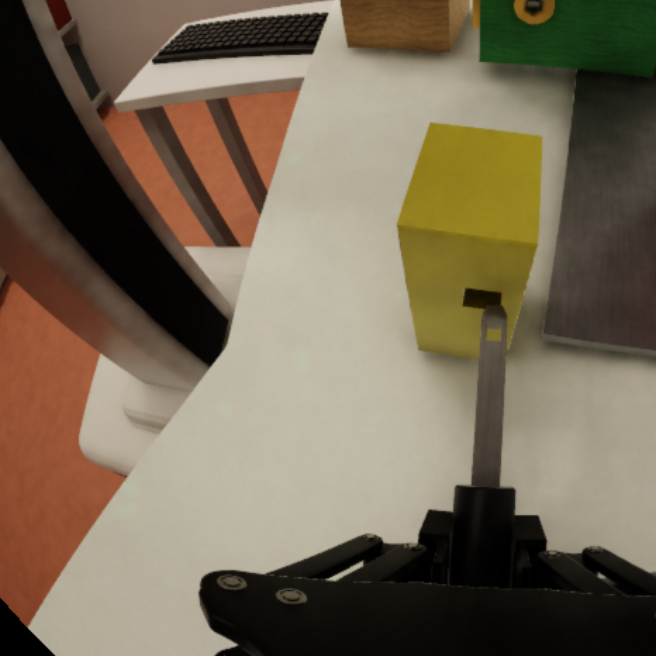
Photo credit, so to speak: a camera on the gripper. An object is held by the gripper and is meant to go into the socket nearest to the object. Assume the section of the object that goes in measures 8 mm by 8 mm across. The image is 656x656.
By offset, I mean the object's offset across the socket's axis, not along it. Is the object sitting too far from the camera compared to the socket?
No
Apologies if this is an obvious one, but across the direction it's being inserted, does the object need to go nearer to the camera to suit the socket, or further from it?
further
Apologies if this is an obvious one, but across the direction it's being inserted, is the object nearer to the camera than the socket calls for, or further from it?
nearer
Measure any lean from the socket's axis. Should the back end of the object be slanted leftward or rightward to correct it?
It should be slanted leftward.
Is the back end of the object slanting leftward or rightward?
It slants rightward.
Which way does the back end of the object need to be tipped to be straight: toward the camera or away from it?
The back end needs to be tipped toward the camera.
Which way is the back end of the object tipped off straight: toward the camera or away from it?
The back end is tipped away from the camera.
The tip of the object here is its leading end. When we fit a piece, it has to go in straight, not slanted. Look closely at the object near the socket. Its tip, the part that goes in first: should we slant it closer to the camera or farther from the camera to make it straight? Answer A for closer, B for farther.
B
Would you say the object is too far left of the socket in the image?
No
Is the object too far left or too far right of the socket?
right
